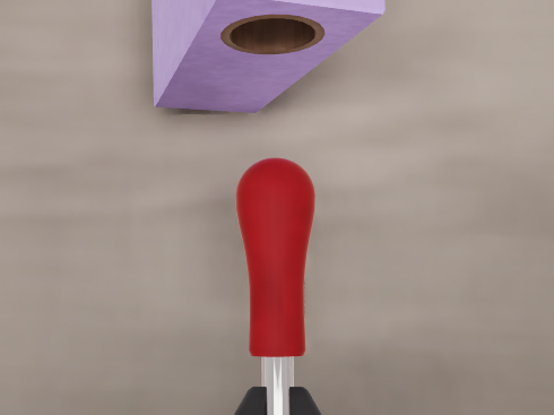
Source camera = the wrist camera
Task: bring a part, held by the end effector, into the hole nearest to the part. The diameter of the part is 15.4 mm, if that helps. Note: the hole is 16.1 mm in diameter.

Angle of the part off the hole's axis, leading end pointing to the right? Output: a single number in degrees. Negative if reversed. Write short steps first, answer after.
Leading end at (274, 159)
30 mm back along its center line: (277, 314)
If it were straight, that would be at (278, 313)
The difference has a component of 1.4 px to the left
At about 5.24 px/mm, that's 1.4 / 5.24 = 0.3 mm
Its rear end leans asin(0.3 / 30) = 1° that way, so its leading end points to the right
So: 1
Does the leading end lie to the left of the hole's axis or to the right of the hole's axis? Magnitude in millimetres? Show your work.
Leading end at (274, 159), hole at (272, 36)
Gap along the axis ≈ 22.3 mm
Pushed straight in, it lands at (272, 45)
Its miss has a component of 0.6 px to the left
Scale that way ≈ 5.22 px/mm
Offset = 0.6 / 5.22 = 0.1 mm
So: Left, 0.1 mm
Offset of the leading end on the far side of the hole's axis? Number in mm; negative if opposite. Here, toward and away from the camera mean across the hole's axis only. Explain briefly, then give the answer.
Leading end at (274, 159), hole at (272, 36)
Gap along the axis ≈ 22.3 mm
Pushed straight in, it lands at (272, 45)
Its miss has a component of 9.1 px further from the camera
Scale that way ≈ 1.96 px/mm
Offset = 9.1 / 1.96 = 4.6 mm
So: 4.6
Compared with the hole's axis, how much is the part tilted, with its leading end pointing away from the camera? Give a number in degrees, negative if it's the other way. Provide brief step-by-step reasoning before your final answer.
If it were straight, the part would be seen about 80° from end-on
It's seen about 74° from end-on
Its rear end leans 80 - 74 = 6° nearer to the camera, so its leading end points further from the camera
So: 6
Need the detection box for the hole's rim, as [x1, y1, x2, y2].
[229, 18, 316, 51]
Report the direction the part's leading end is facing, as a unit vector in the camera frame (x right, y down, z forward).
[-0.01, -0.99, 0.14]
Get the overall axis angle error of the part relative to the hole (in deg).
7°
